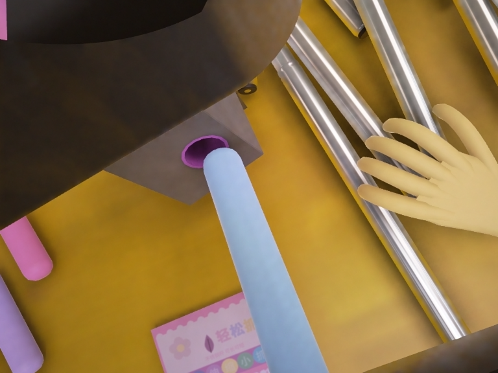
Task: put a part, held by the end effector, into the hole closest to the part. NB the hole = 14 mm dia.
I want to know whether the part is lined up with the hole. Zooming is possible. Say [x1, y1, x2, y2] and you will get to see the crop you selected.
[130, 90, 340, 300]
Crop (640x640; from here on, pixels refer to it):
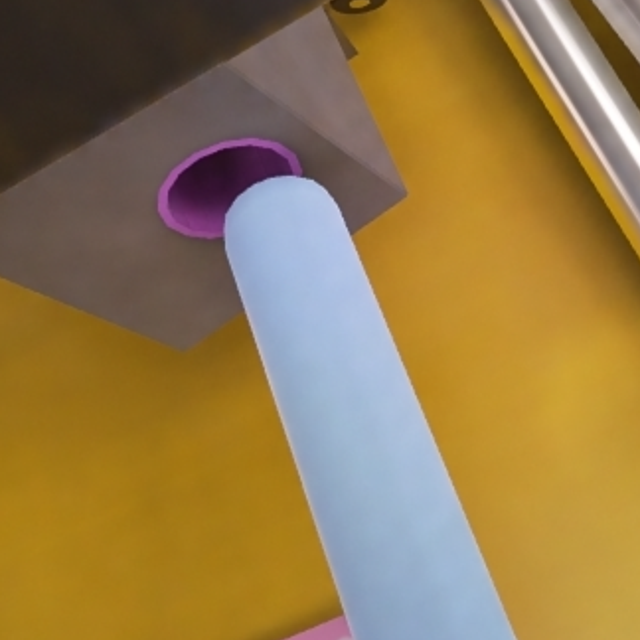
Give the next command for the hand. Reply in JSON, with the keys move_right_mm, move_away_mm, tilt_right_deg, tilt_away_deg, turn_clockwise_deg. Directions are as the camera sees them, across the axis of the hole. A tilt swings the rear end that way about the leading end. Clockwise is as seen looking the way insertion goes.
{"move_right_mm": -3.8, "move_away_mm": -0.4, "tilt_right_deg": 1, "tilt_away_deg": 4, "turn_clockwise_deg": 0}
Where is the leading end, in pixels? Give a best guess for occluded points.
(275, 210)
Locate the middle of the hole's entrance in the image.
(230, 190)
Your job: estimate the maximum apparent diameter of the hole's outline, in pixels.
130
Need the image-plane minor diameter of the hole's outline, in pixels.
80
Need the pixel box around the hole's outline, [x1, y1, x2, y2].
[167, 144, 292, 232]
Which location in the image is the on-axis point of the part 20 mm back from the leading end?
(330, 358)
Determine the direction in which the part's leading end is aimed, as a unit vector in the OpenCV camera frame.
[-0.31, -0.76, 0.57]
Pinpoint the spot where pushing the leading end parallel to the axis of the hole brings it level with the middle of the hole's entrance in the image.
(264, 180)
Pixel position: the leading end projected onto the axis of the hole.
(241, 220)
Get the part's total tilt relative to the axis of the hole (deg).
4
